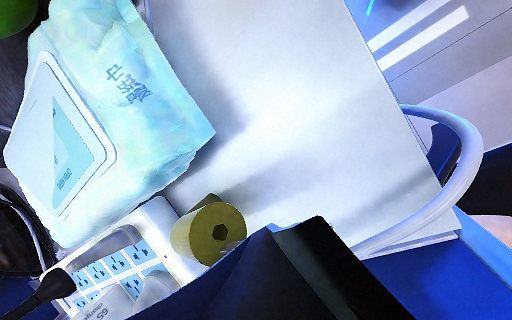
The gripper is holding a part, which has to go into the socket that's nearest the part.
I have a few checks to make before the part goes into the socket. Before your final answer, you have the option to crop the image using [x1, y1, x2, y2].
[170, 190, 270, 290]
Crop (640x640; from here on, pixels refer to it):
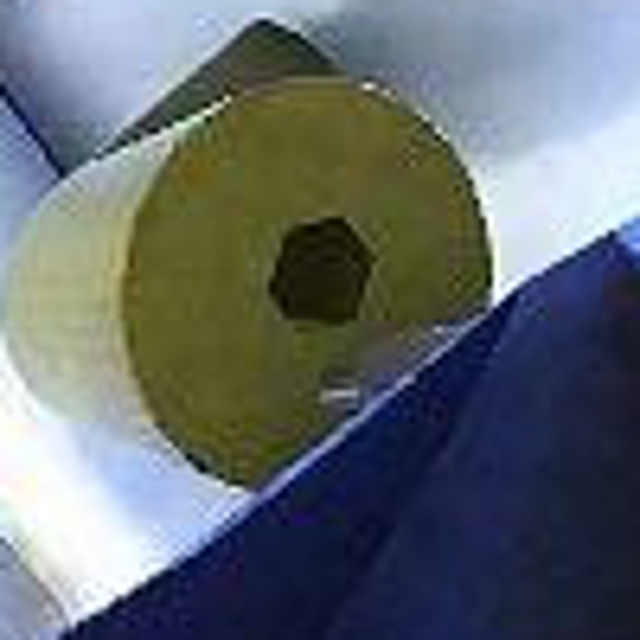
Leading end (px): (331, 389)
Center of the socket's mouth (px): (321, 274)
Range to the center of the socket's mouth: 10.0 cm
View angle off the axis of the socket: 20°
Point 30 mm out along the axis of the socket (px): (515, 262)
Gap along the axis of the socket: 3 mm
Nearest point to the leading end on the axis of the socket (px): (335, 273)
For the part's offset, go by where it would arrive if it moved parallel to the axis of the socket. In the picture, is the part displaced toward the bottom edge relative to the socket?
Yes
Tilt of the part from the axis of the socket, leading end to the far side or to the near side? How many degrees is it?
Near side, 22°
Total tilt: 24°
